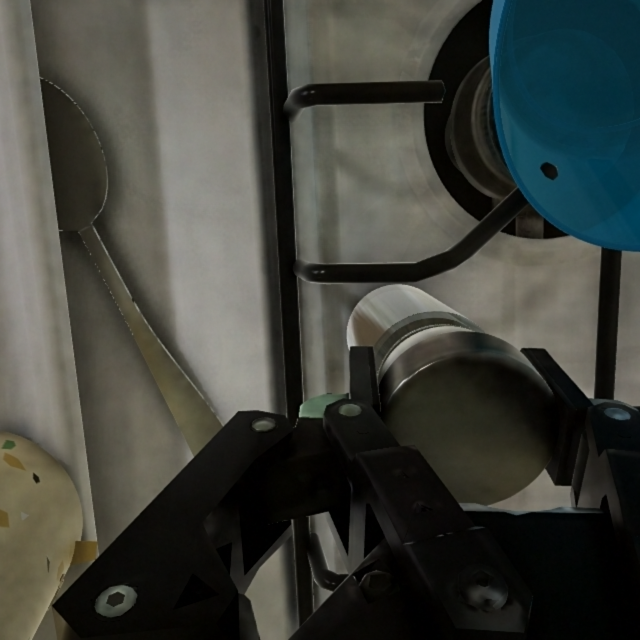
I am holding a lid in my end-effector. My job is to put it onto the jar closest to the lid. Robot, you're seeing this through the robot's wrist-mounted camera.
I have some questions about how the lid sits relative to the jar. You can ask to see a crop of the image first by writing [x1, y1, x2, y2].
[330, 270, 580, 520]
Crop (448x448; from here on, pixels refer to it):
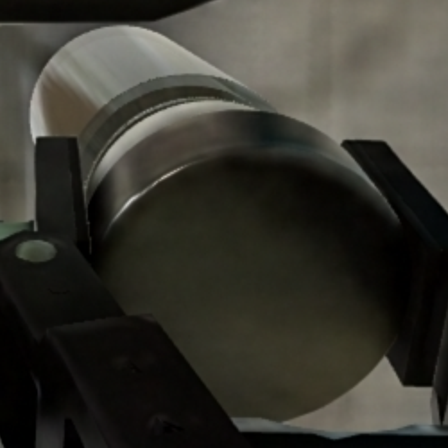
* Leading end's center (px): [227, 246]
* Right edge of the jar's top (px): [342, 232]
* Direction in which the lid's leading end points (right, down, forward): [0.02, -0.35, 0.94]
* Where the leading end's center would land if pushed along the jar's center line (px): [216, 232]
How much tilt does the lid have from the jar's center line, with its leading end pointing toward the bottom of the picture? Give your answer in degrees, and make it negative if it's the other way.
-10
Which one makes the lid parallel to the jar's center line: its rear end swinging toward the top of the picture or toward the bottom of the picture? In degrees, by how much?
10° up
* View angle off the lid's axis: 31°
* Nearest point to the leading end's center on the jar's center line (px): [224, 247]
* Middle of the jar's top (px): [214, 233]
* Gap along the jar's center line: 6.3 mm
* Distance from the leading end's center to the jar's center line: 0.4 mm
